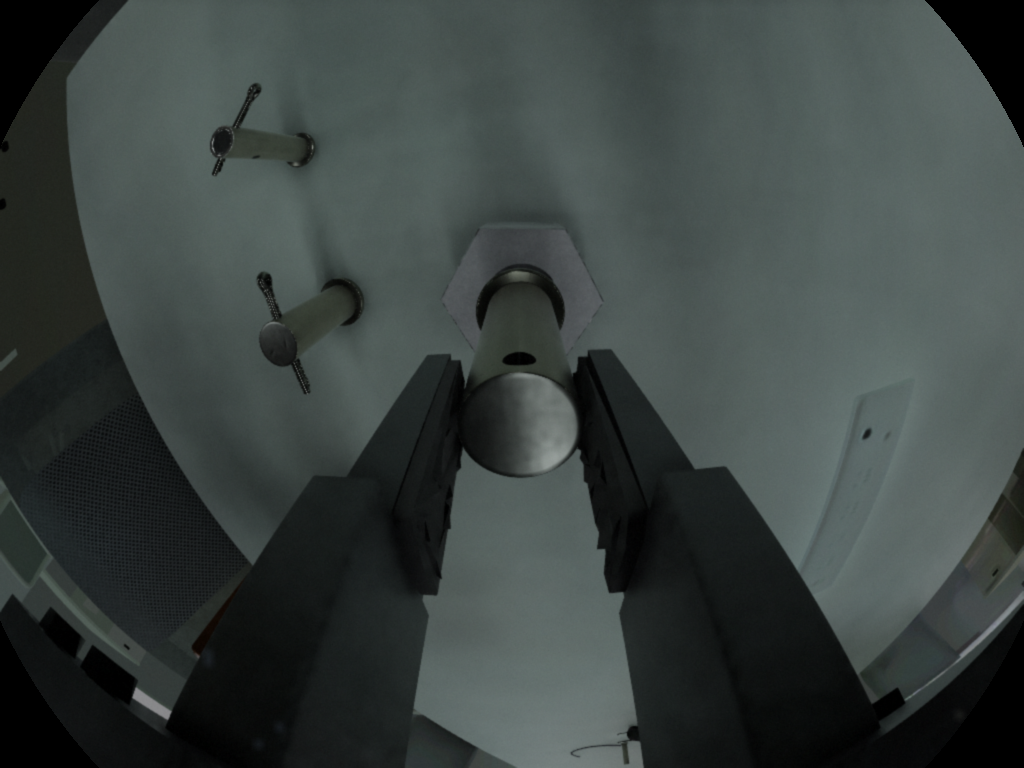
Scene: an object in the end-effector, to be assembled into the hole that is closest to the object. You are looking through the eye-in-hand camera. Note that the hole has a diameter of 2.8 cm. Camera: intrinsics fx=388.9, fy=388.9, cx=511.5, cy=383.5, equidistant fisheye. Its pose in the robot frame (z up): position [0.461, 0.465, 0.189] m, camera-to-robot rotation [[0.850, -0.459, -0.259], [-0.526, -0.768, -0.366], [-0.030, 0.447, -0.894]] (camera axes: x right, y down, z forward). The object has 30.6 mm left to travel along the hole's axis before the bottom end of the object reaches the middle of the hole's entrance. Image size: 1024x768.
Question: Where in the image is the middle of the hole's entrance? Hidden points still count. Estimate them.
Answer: (522, 299)
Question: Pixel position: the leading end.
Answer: (520, 310)
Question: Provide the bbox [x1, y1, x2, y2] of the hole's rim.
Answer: [485, 263, 558, 334]
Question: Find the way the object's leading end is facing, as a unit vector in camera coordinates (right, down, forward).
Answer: [0.02, -0.45, 0.89]
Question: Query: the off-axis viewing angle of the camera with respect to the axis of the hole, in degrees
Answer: 14
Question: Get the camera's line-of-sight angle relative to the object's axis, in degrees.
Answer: 16
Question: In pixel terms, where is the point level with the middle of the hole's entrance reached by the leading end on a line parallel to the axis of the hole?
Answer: (521, 288)
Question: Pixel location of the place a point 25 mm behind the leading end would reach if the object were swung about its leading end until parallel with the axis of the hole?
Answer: (519, 338)
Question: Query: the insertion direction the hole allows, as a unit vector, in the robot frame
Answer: [0.00, 0.00, -1.00]
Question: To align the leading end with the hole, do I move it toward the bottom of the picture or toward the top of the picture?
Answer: Down
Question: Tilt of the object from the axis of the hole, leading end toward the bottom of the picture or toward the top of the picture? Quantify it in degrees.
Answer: 0°
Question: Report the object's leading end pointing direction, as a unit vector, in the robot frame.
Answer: [-0.01, 0.01, -1.00]
